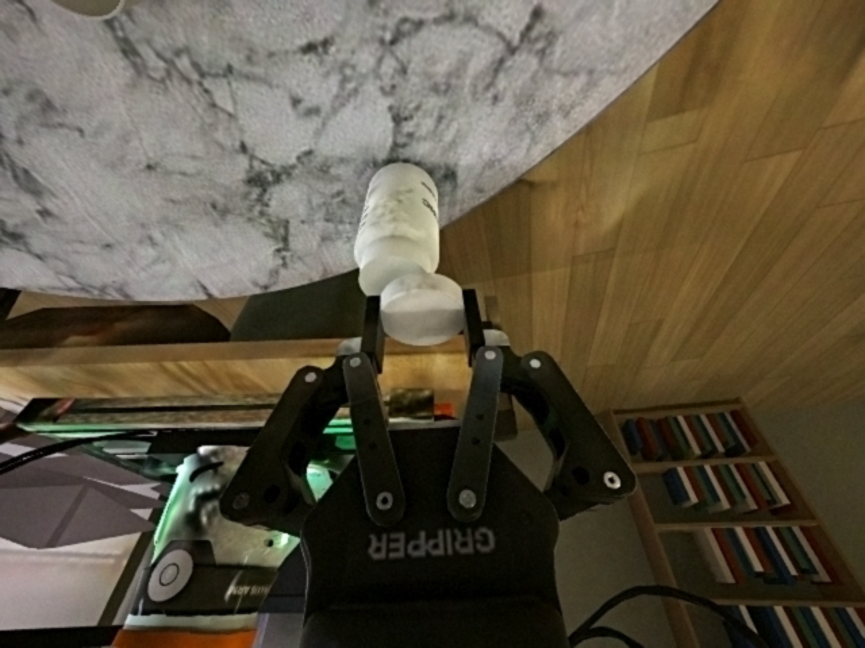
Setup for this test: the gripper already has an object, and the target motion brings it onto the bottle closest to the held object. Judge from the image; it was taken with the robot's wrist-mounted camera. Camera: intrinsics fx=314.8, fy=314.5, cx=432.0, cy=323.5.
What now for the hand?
Shift the object 16 mm to the left and 1 mm toward the viewer. Then push it straight on.

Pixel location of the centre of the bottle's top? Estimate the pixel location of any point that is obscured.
(394, 283)

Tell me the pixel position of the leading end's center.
(422, 303)

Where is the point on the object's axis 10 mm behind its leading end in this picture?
(423, 317)

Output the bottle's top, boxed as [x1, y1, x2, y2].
[358, 256, 429, 306]

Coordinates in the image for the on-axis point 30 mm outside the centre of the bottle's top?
(390, 325)

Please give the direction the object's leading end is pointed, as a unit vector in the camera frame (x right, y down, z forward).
[-0.03, -0.78, 0.62]

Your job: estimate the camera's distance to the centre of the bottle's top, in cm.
18.3 cm

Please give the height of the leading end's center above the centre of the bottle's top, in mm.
13 mm

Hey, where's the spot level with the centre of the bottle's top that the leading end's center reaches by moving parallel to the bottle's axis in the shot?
(423, 287)
